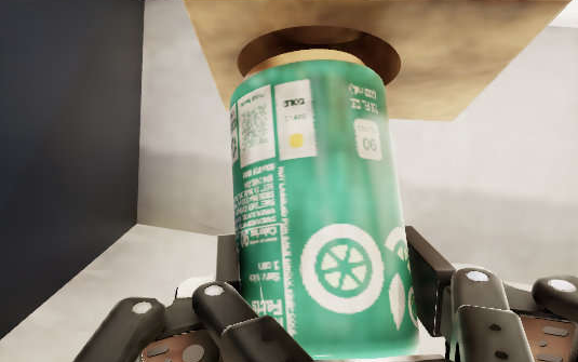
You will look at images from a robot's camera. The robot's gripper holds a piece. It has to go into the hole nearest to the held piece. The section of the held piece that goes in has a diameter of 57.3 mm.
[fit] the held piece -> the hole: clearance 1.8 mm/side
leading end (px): x=303, y=79
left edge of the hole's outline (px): x=237, y=66
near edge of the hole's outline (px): x=320, y=25
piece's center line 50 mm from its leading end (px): x=314, y=208
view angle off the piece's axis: 64°
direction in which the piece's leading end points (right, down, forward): [-0.04, -0.97, 0.26]
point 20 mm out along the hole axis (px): x=313, y=118
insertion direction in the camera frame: [0.10, -0.97, 0.22]
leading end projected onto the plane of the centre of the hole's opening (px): x=304, y=68
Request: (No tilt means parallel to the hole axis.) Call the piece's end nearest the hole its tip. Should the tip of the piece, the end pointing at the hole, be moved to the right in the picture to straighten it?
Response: Yes
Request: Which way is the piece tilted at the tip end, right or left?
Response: Left
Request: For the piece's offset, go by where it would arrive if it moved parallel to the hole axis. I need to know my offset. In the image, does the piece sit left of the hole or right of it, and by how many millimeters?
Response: Left of it, 4.6 mm
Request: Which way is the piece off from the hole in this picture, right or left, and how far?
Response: Left, 4.6 mm
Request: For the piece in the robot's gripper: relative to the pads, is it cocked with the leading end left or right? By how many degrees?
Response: right, 1°
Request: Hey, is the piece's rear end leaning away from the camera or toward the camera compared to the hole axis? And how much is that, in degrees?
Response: toward, 1°
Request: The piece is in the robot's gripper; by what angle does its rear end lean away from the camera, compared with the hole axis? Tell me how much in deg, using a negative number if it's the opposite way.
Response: -1
